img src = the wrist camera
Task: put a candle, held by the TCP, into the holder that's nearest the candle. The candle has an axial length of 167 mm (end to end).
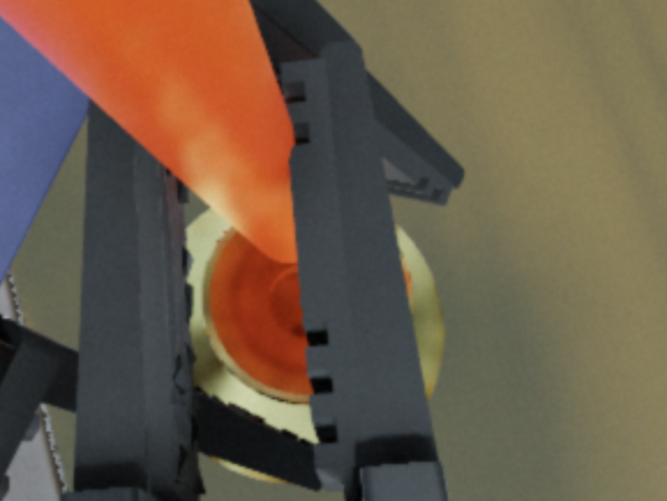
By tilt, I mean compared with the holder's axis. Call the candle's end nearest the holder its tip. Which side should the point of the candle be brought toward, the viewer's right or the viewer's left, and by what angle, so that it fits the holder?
The viewer's left, 5°

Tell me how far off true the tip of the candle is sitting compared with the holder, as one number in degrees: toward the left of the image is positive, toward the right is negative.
-5°

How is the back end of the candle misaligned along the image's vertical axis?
Tilted down

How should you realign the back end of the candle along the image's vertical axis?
Tilt it up

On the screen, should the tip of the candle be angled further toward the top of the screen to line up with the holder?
No

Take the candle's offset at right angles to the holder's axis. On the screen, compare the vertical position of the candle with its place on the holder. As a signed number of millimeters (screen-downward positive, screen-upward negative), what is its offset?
-10.7 mm

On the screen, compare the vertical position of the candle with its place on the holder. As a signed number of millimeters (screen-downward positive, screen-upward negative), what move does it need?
+10.7 mm

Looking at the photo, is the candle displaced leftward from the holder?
Yes

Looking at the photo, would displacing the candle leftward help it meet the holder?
No
